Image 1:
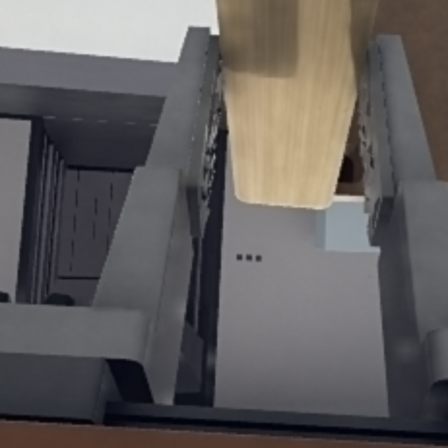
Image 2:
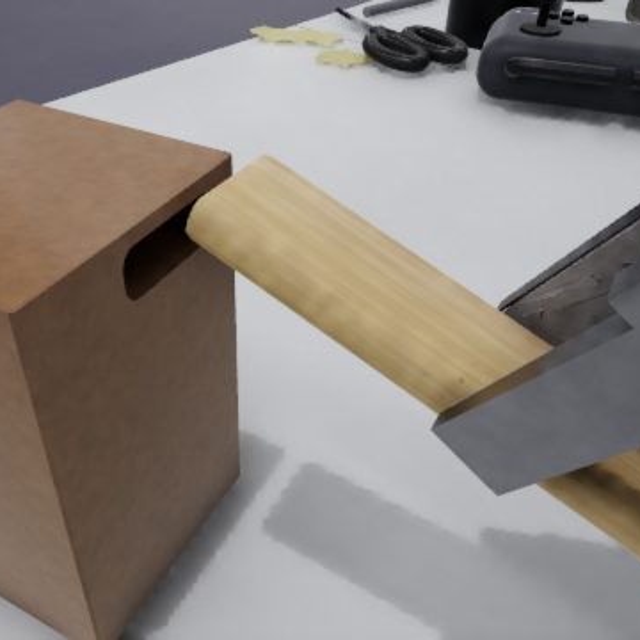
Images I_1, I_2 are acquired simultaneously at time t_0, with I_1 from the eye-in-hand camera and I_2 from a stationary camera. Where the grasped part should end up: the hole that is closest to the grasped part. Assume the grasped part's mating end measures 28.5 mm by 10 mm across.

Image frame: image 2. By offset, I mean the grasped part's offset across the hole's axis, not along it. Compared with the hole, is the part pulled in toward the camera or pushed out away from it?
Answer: Pushed out
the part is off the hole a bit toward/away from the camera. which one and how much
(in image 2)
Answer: away, 1.9 mm
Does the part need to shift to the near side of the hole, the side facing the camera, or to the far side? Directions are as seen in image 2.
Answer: near
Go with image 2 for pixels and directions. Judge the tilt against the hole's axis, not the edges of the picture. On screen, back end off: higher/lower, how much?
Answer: Lower, 18°
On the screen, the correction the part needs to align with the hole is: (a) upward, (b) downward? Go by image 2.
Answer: (b) downward
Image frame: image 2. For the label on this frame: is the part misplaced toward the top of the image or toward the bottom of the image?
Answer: Top
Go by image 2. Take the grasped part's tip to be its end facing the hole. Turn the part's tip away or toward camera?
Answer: away
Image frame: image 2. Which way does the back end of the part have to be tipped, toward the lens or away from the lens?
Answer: Toward the lens
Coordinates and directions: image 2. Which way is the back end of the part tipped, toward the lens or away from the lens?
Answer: Away from the lens
